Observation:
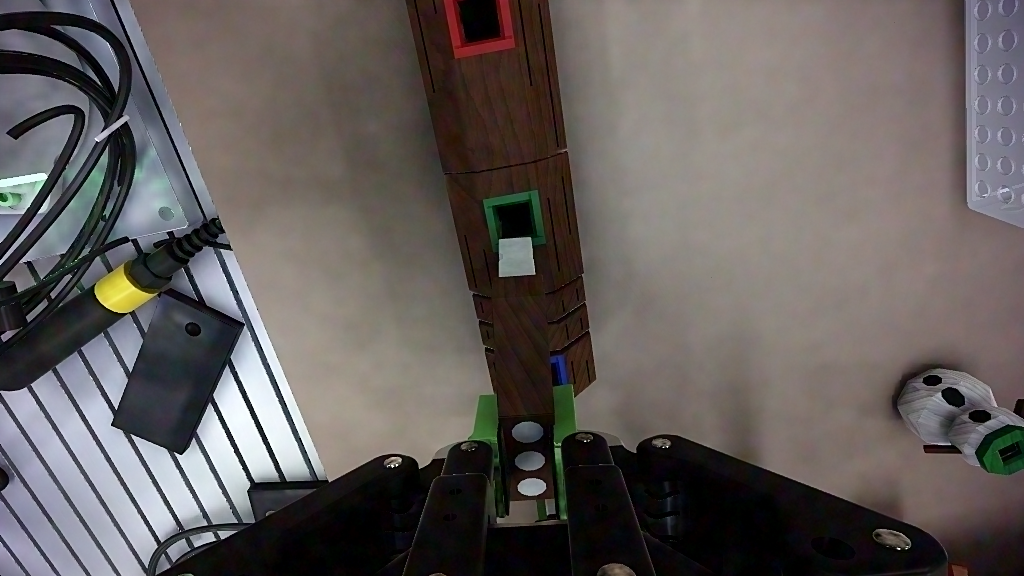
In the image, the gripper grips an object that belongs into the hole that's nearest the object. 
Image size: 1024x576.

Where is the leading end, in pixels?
[515, 247]

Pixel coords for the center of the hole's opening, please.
[514, 221]

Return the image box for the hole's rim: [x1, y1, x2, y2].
[493, 200, 536, 242]

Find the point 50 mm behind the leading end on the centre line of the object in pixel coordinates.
[520, 329]

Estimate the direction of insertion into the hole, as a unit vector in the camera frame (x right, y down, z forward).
[-0.02, -0.35, 0.94]

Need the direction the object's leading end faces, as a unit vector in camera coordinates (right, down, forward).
[-0.02, -0.55, 0.83]

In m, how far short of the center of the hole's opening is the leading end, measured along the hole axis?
Hard to tell when looking along the axis: roughly 0.0000 to 0.0120 m. A side view would settle it.

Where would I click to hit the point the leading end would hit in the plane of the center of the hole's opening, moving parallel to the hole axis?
[515, 245]

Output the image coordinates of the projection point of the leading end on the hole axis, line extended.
[515, 224]

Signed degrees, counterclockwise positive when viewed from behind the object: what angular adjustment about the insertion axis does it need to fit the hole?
+6

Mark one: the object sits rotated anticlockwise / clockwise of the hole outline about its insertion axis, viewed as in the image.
clockwise

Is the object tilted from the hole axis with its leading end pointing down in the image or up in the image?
up

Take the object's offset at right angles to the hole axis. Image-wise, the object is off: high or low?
Low

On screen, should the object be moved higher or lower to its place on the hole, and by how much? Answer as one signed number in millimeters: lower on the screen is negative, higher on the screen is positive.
+9.2 mm

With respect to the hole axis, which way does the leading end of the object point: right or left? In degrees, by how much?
0 degrees

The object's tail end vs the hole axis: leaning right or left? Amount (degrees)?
0 degrees

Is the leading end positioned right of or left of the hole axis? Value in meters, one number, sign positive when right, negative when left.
+0.0002

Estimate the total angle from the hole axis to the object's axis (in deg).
13 degrees
